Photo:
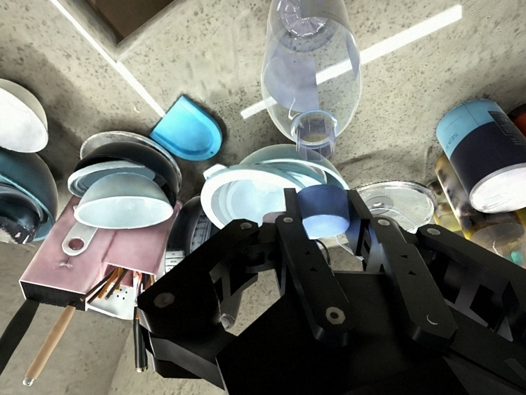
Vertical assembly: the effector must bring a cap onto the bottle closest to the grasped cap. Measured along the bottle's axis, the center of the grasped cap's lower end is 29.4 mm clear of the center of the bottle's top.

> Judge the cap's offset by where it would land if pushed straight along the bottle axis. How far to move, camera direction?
13.4 mm toward the camera.

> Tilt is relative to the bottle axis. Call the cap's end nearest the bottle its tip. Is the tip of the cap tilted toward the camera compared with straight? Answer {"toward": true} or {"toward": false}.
{"toward": true}

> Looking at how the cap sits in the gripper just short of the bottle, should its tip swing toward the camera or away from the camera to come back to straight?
Its tip should swing 8.6° away from the camera.
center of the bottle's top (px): [315, 147]
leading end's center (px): [320, 198]
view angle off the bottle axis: 40.1°
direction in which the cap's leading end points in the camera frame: [0.04, -0.85, 0.53]
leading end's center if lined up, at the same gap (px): [318, 182]
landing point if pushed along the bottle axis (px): [317, 163]
